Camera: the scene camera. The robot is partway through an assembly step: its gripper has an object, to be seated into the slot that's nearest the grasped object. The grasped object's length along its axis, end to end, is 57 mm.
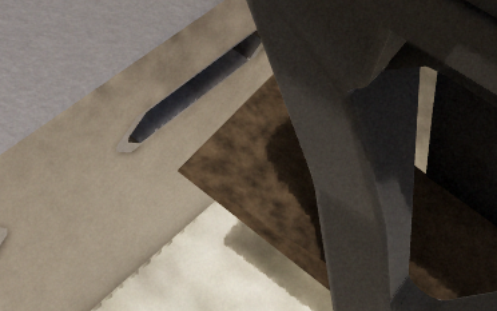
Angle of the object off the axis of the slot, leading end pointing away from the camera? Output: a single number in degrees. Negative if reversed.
-11

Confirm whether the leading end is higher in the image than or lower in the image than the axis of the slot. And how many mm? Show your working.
Leading end at (232,113), slot at (200,84)
Gap along the axis ≈ 7.6 mm
Pushed straight in, it lands at (198,88)
Its miss has a component of 4.2 px down in the image
Scale that way ≈ 5.78 px/mm
Offset = 4.2 / 5.78 = 0.7 mm
Answer: Lower, 0.7 mm

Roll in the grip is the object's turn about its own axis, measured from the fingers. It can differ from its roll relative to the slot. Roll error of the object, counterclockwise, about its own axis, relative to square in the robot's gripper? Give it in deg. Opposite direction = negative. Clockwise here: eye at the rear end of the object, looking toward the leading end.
-6

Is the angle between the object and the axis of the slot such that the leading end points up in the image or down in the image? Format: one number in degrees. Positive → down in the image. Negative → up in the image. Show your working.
Leading end at (232,113)
30 mm back along its center line: (380,231)
If it were straight, that would be at (385,226)
The difference has a component of 6.6 px down in the image
At about 6.42 px/mm, that's 6.6 / 6.42 = 1.0 mm
Its rear end leans asin(1.0 / 30) = 2° that way, so its leading end points up in the image
Answer: -2

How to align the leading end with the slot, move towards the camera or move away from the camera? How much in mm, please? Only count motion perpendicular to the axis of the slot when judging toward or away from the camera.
Towards, 0.3 mm

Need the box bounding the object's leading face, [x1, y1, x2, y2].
[176, 64, 281, 169]

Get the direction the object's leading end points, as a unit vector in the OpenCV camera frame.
[-0.74, -0.62, 0.26]

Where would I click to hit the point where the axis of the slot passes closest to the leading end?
(234,109)

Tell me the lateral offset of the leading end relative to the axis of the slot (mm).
0.8 mm
